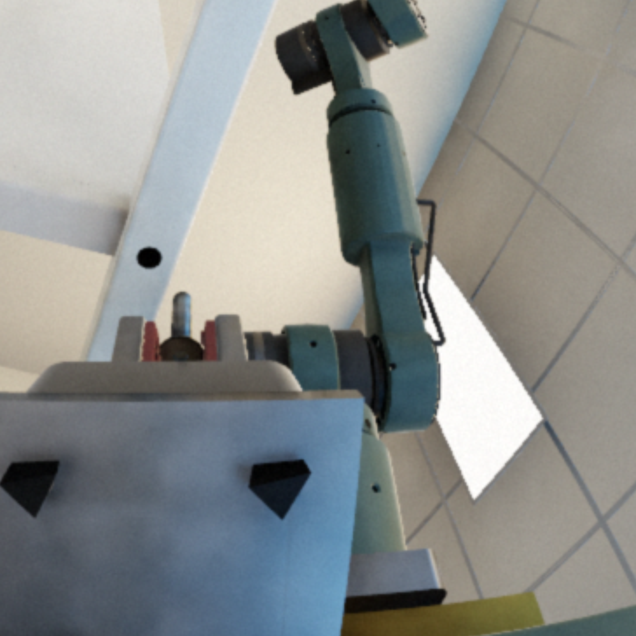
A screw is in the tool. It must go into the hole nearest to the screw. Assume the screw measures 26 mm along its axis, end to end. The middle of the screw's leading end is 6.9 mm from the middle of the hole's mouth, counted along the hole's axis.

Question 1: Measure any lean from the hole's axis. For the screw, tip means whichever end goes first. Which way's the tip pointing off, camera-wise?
Away from the camera.
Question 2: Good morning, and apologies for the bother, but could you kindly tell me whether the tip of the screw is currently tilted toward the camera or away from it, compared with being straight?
Away
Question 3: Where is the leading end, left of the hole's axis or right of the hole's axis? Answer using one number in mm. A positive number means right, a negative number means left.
8
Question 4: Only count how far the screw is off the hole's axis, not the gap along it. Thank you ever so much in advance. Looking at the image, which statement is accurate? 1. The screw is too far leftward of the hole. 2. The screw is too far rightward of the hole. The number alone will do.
2
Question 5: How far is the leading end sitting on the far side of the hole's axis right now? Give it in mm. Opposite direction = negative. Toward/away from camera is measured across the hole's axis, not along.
8
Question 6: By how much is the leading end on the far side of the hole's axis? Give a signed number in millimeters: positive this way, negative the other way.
8
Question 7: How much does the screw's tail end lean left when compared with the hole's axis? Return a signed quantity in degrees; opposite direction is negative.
3
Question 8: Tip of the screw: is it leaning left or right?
Right.
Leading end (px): x=182, y=298
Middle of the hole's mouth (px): x=149, y=258
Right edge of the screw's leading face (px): x=191, y=298
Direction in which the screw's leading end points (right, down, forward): [0.05, -0.51, 0.86]
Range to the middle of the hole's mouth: 16.3 cm
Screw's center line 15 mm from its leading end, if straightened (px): x=185, y=335
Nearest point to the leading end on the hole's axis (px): x=149, y=272
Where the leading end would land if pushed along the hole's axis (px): x=181, y=283
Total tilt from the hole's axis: 6 degrees
